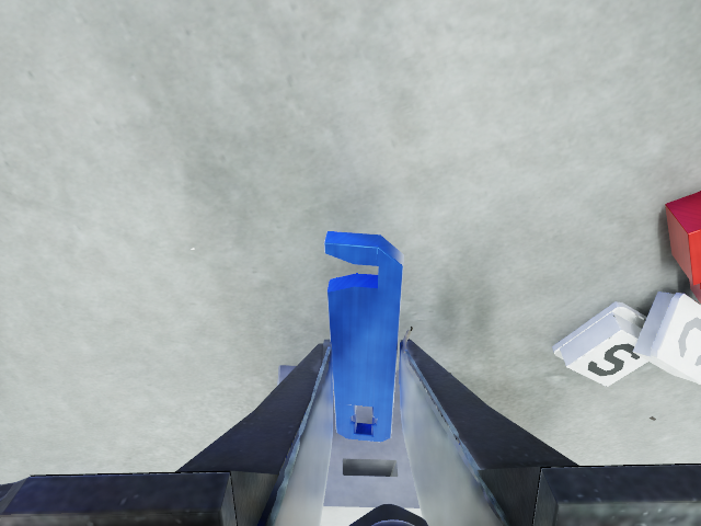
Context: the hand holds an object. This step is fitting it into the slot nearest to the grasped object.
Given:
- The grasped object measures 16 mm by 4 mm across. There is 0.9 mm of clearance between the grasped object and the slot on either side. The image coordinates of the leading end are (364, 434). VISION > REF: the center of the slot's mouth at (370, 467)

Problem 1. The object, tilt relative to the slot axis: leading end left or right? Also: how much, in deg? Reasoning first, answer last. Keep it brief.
Leading end at (364, 434)
50 mm back along its center line: (364, 326)
If it were straight, that would be at (390, 322)
The difference has a component of 23.7 px left
At about 4.28 px/mm, that's 23.7 / 4.28 = 5.5 mm
Its rear end leans asin(5.5 / 50) = 6° that way, so its leading end points right
Answer: 6° right
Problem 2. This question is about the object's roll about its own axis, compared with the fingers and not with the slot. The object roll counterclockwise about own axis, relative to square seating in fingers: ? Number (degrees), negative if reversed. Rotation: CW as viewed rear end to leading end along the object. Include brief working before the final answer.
Across its leading end, its midline runs from (342, 432) to (386, 437)
Square in the fingers, that would run from (342, 435) to (386, 434)
So it's rolled about 8° clockwise
Answer: -8
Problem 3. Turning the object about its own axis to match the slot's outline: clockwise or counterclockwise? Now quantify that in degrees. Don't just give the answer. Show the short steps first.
Across its leading end, its midline runs from (342, 432) to (386, 437)
Matched to the slot, that would run from (342, 435) to (386, 434)
So it's rolled about 9° clockwise
Answer: 9° counterclockwise
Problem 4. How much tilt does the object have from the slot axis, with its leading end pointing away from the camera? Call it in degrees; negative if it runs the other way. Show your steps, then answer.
Leading end at (364, 434)
50 mm back along its center line: (364, 326)
If it were straight, that would be at (390, 322)
The difference has a component of 9.4 px towards the camera
At about 3.16 px/mm, that's 9.4 / 3.16 = 3.0 mm
Its rear end leans asin(3.0 / 50) = 3° that way, so its leading end points away from the camera
Answer: +3
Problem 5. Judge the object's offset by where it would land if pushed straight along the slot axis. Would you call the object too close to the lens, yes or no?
Yes
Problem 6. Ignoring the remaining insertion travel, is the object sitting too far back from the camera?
No.
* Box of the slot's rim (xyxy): [342, 458, 398, 476]
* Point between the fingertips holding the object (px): (364, 360)
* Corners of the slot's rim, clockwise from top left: (342, 458), (396, 460), (398, 476), (342, 475)
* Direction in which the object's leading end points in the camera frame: [0.02, 0.72, 0.69]
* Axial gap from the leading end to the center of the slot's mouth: 19.4 mm
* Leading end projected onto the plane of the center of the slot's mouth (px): (356, 467)
